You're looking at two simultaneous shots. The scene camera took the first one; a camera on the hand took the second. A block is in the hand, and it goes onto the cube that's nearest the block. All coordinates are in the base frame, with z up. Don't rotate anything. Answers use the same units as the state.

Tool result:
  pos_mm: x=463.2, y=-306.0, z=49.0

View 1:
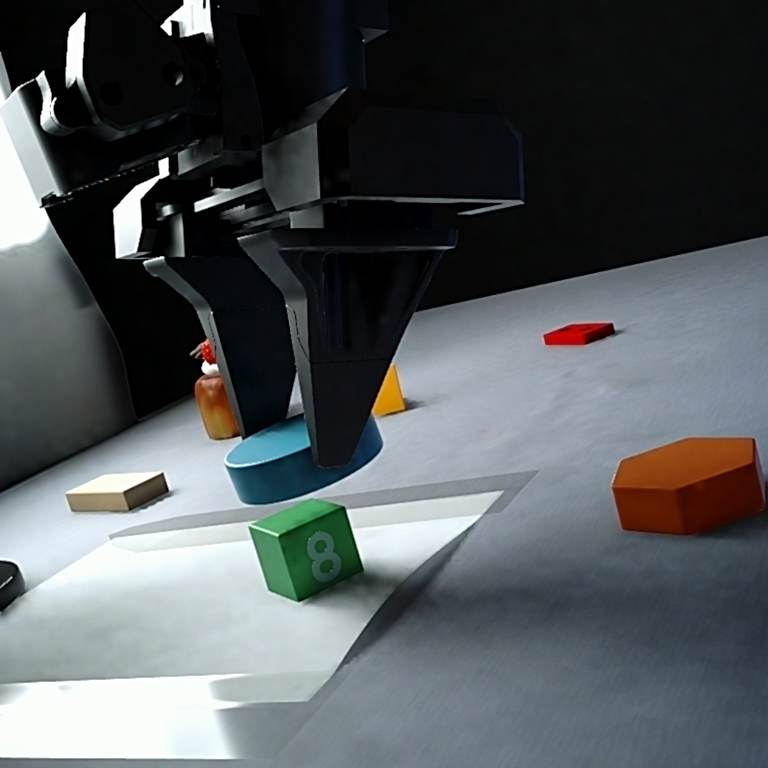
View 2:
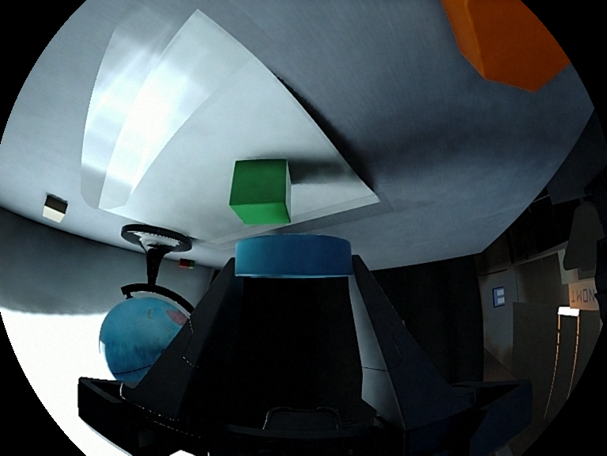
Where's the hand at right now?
x=463.2, y=-306.0, z=49.0
